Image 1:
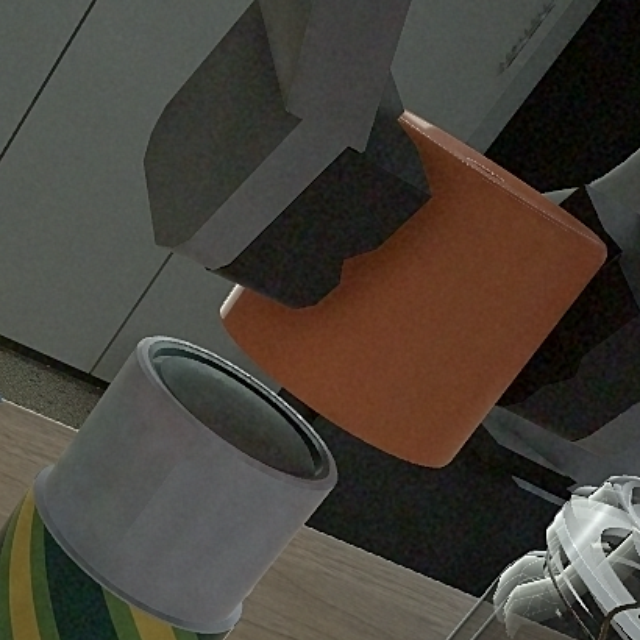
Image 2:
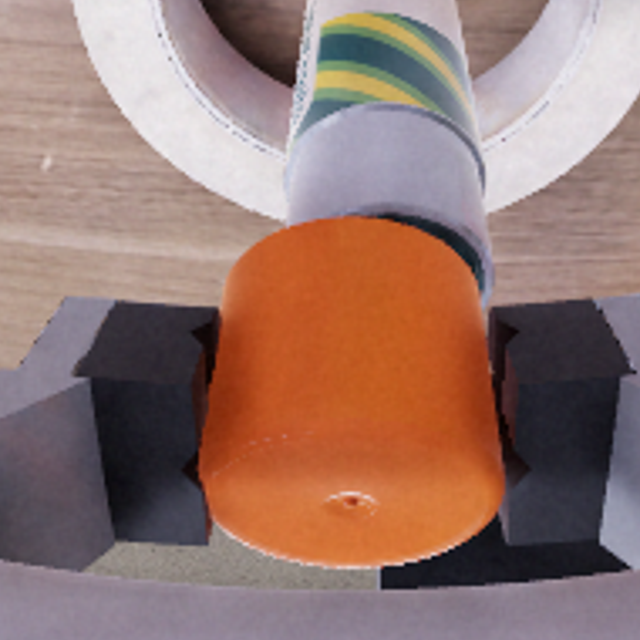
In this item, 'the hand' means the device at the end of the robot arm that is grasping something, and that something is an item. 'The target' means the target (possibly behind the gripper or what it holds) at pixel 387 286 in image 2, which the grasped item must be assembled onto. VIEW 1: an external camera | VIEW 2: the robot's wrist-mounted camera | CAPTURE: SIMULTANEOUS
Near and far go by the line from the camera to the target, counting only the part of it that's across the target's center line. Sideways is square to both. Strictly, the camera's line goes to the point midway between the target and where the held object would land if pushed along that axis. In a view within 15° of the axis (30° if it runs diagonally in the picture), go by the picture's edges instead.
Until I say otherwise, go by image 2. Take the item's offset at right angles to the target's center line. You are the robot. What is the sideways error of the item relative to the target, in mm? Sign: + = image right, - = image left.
-4 mm
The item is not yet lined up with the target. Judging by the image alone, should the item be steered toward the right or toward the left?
Toward the right
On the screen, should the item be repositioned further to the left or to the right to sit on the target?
It should be repositioned further to the right.
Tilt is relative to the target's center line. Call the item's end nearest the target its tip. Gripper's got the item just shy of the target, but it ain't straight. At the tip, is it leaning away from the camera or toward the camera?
Toward
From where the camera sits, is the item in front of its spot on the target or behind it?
in front
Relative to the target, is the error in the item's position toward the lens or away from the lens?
Toward the lens
